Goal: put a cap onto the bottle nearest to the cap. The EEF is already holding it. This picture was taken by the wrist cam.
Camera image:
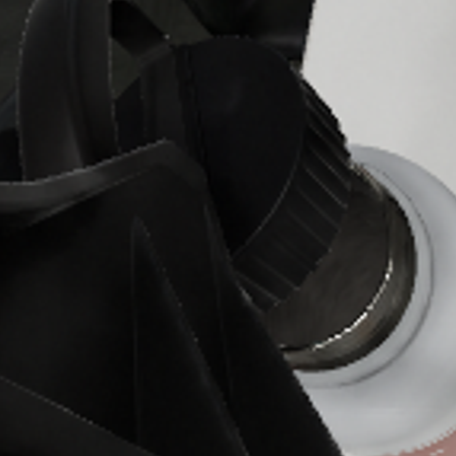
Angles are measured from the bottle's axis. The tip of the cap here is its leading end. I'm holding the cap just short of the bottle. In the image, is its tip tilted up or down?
Down

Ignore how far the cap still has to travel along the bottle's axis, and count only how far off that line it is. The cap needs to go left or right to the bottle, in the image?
Right

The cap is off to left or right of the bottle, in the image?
Left

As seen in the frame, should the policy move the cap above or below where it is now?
Below

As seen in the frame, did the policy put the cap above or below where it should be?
Above

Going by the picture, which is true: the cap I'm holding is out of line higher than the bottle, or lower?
higher

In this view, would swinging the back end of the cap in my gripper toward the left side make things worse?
Yes

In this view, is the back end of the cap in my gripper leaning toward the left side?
Yes
